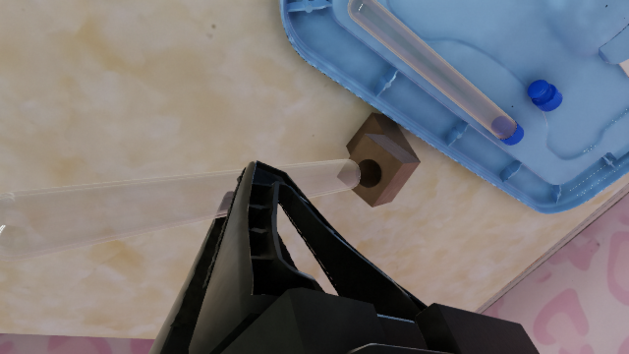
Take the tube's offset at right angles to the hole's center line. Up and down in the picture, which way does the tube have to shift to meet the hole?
Down
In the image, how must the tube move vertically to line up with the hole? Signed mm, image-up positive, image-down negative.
-1 mm
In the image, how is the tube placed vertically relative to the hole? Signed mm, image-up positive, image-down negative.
+1 mm
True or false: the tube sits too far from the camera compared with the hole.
False
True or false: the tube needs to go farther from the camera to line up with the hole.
True
